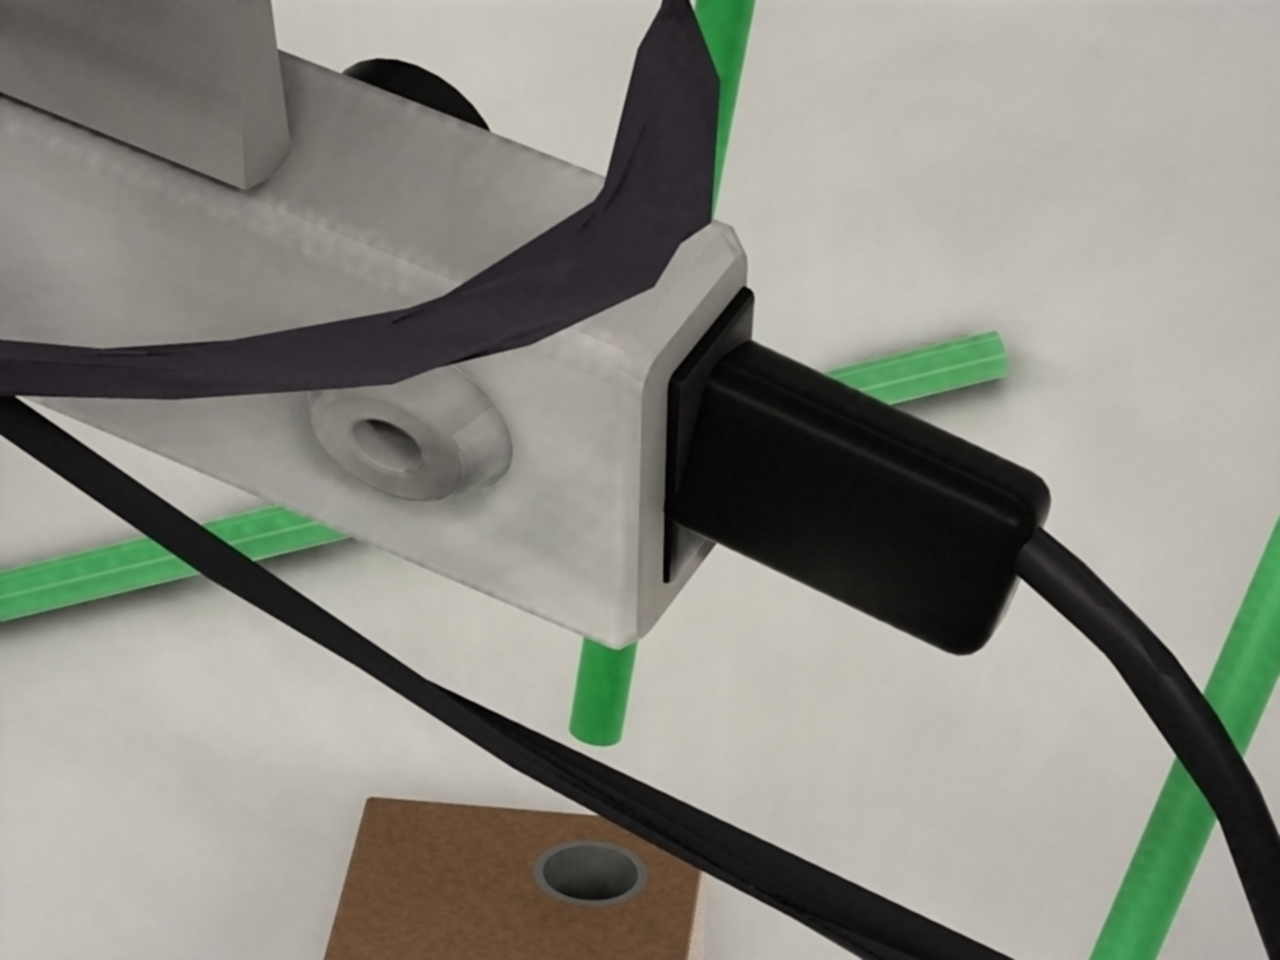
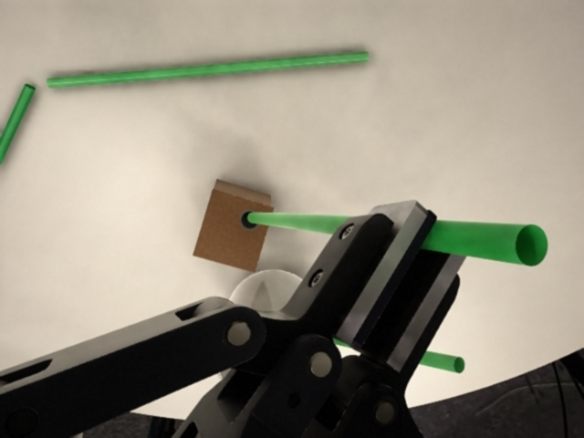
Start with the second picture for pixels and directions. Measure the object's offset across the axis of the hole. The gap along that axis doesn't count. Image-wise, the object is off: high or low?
High

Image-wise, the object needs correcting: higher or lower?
Lower

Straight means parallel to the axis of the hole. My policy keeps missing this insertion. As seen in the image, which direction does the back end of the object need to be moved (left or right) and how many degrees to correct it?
Left, 8 degrees

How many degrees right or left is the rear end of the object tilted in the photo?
8° right.

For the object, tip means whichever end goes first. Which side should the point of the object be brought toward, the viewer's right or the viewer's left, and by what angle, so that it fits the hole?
The viewer's right, 8°
